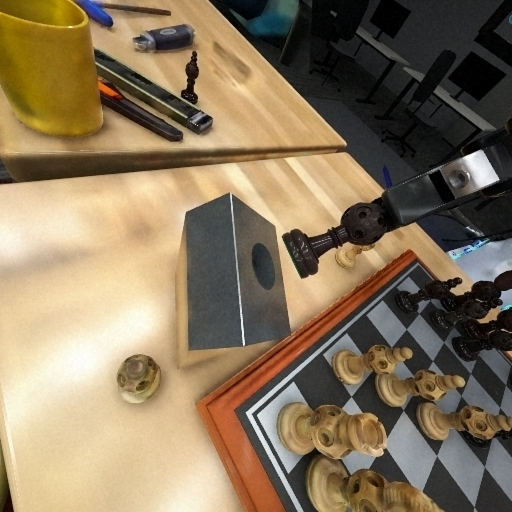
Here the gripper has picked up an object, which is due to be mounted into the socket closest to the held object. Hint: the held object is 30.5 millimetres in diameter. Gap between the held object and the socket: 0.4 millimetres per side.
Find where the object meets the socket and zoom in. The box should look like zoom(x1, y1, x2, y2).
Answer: zoom(180, 130, 430, 380)
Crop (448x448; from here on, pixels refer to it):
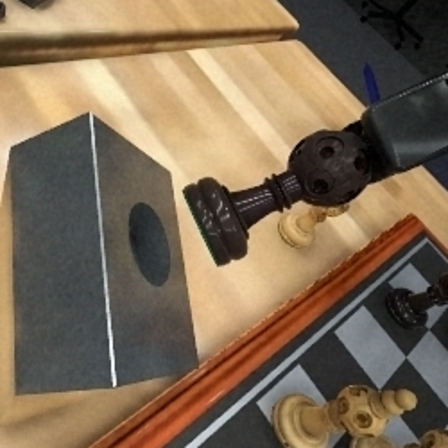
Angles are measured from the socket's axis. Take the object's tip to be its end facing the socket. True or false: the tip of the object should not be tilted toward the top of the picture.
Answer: False
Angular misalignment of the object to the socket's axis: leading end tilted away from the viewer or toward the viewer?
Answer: Toward
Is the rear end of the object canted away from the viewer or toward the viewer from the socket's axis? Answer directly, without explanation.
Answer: Away
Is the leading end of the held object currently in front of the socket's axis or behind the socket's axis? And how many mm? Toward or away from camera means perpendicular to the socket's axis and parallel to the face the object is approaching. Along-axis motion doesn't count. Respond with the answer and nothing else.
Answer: 1.6 mm behind
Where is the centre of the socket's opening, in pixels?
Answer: (151, 243)
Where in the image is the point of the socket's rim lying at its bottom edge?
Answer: (161, 286)
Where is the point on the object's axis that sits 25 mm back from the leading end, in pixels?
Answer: (268, 196)
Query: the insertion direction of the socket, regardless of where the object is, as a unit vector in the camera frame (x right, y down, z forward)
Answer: [-0.86, 0.24, 0.45]
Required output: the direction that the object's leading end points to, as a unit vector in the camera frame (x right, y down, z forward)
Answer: [-0.89, 0.42, 0.17]
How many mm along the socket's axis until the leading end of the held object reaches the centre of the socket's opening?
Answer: 18.6 mm
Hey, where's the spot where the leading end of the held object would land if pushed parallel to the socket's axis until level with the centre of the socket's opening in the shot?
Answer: (152, 240)
